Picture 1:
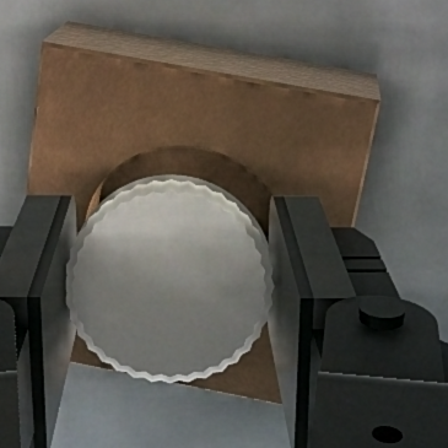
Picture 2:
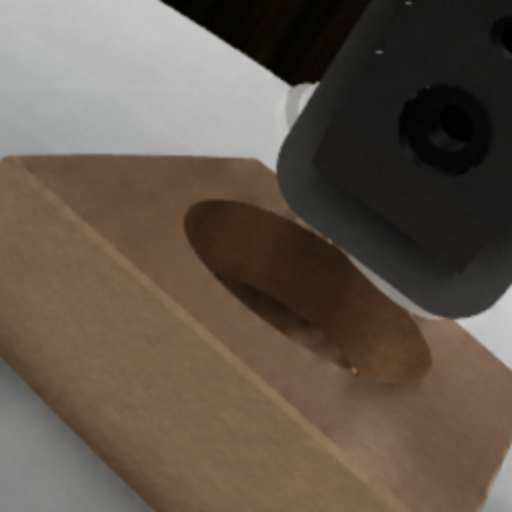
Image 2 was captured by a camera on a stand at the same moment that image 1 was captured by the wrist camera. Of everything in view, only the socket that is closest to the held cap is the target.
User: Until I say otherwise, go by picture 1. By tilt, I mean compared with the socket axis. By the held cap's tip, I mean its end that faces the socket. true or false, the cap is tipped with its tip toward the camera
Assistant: false
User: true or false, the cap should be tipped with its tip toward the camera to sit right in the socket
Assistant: true
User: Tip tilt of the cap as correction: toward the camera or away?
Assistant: As correction, the tip should be tilted 20° toward the camera.
